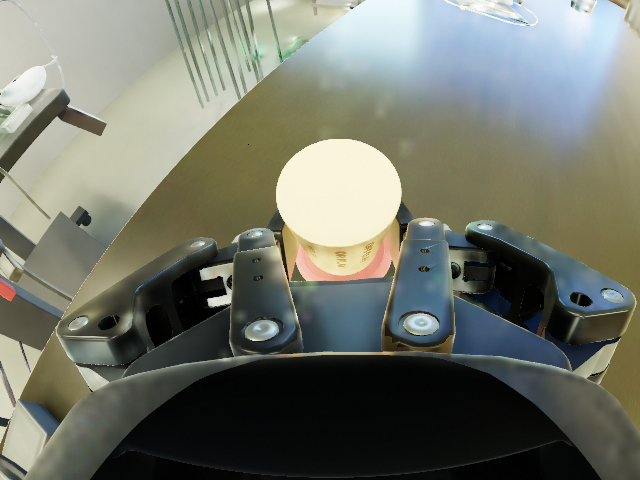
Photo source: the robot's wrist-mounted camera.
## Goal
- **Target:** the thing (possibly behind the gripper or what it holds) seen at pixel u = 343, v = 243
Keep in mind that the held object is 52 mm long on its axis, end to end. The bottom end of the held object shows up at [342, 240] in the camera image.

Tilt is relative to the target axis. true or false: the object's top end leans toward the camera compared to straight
true
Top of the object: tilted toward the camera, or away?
Toward
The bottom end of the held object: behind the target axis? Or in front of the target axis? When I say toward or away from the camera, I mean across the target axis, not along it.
In front
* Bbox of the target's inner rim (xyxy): [300, 209, 385, 283]
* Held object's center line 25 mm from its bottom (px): [340, 219]
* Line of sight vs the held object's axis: 21°
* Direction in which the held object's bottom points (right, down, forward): [0.09, 0.37, 0.93]
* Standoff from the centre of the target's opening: 8.0 mm
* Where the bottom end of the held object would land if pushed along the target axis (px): [342, 247]
